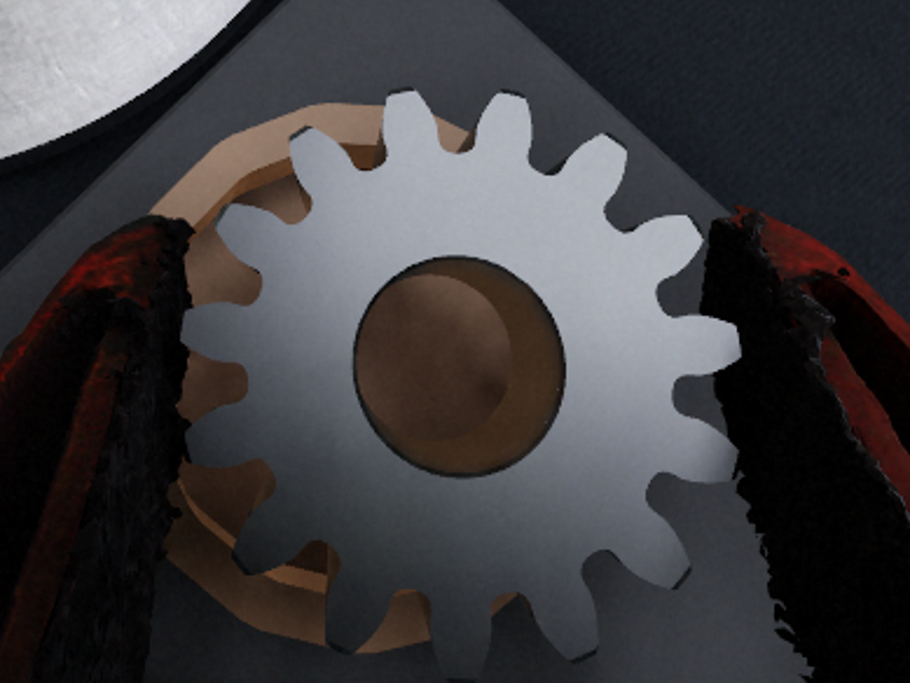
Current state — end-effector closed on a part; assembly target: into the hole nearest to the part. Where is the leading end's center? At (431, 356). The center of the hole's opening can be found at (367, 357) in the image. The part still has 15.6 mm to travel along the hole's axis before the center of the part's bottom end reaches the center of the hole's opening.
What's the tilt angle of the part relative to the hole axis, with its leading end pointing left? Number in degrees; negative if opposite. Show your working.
Leading end at (431, 356)
20 mm back along its center line: (451, 362)
If it were straight, that would be at (487, 350)
The difference has a component of 35.4 px left
At about 12.44 px/mm, that's 35.4 / 12.44 = 2.8 mm
Its tail end leans asin(2.8 / 20) = 8° that way, so its leading end points right
=> -8
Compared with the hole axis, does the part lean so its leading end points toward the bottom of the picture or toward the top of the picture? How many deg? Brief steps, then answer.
Leading end at (431, 356)
20 mm back along its center line: (451, 362)
If it were straight, that would be at (487, 350)
The difference has a component of 12.0 px toward the bottom of the picture
At about 13.31 px/mm, that's 12.0 / 13.31 = 0.9 mm
Its tail end leans asin(0.9 / 20) = 3° that way, so its leading end points toward the top of the picture
=> Up, 3 degrees
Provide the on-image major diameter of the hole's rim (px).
456 px
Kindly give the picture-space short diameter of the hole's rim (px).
427 px
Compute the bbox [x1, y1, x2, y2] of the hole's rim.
[148, 143, 576, 597]
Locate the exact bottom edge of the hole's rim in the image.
(370, 601)
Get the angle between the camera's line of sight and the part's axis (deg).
5 degrees
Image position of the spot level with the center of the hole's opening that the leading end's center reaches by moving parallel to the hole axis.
(399, 359)
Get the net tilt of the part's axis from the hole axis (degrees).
9 degrees
